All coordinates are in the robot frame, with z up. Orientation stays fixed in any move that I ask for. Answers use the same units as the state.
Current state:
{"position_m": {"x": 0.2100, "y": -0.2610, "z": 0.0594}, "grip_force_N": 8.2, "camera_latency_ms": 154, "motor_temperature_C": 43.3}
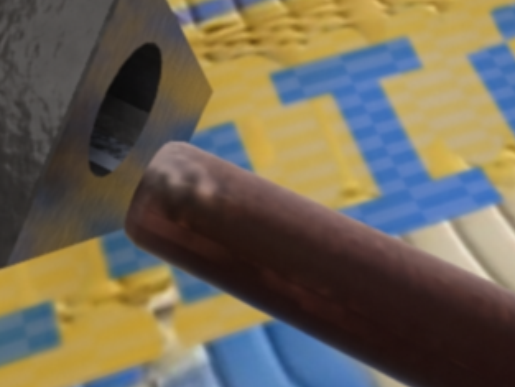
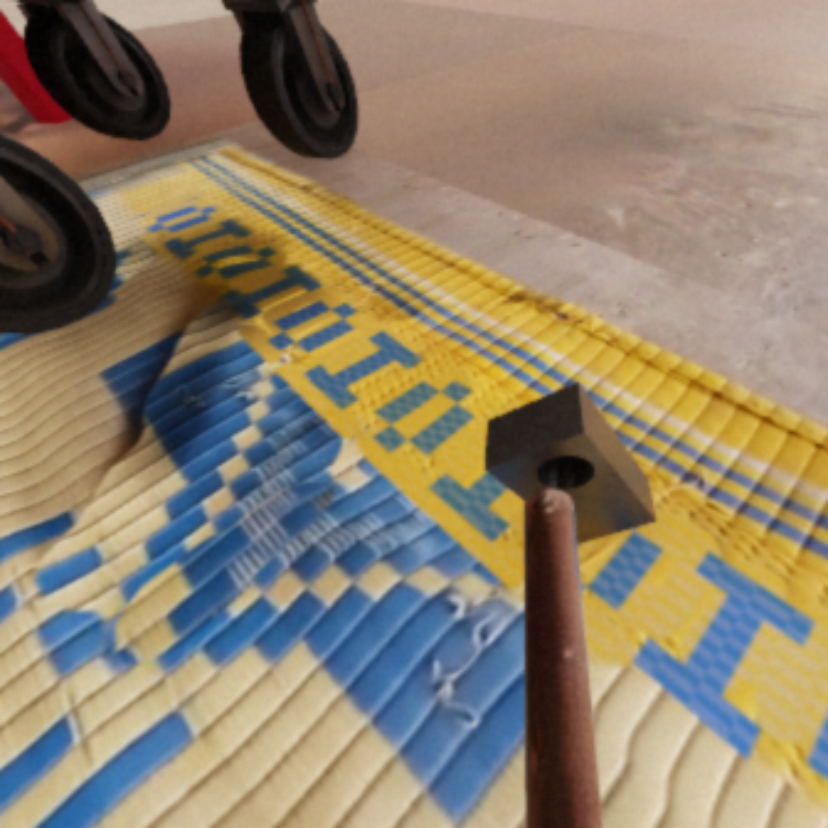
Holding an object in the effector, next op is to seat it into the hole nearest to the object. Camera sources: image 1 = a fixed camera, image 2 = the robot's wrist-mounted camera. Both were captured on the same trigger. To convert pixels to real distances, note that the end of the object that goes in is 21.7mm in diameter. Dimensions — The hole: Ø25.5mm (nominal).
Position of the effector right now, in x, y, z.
{"x": 0.2100, "y": -0.2610, "z": 0.0594}
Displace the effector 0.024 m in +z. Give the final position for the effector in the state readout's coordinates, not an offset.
{"x": 0.2100, "y": -0.2610, "z": 0.0834}
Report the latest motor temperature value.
43.3 C
